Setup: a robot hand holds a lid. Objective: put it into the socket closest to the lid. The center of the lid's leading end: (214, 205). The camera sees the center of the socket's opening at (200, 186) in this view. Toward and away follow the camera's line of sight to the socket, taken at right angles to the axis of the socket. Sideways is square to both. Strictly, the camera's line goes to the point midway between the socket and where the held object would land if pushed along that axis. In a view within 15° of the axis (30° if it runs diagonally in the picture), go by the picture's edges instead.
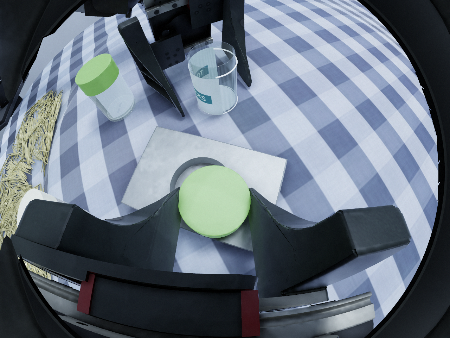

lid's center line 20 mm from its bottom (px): (214, 199)
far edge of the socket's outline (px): (185, 161)
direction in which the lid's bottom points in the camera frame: [-0.02, 0.39, 0.92]
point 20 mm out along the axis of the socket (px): (195, 178)
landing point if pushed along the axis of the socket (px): (215, 207)
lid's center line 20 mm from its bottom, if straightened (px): (211, 200)
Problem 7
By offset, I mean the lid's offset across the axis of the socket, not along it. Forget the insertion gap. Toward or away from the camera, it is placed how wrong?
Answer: Too much toward the camera
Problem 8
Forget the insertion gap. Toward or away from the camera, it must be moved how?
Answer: Away from the camera
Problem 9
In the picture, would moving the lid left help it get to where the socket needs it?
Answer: Yes
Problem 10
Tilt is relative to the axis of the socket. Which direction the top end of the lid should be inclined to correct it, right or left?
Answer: It should be inclined to the left.
